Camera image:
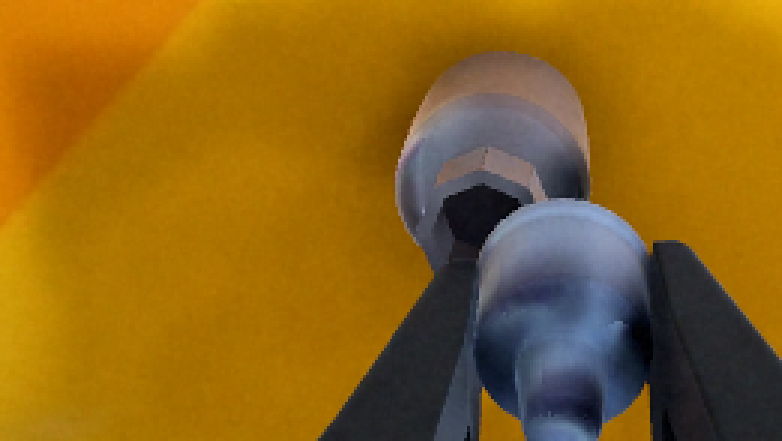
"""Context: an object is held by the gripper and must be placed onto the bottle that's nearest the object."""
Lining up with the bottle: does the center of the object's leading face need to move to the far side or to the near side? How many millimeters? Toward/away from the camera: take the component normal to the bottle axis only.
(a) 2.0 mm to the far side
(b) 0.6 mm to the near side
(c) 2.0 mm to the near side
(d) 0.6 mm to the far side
c

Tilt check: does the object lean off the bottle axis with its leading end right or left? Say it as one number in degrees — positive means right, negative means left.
-1

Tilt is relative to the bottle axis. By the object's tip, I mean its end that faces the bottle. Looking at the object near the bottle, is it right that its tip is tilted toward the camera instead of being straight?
Yes

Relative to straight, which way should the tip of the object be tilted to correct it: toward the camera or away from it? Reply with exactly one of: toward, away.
away
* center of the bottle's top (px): [482, 232]
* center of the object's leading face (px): [566, 275]
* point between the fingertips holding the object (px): [563, 304]
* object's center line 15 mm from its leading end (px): [564, 377]
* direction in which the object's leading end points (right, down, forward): [0.05, -0.35, 0.93]
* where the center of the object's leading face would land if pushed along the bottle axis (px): [566, 263]
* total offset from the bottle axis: 8.7 mm
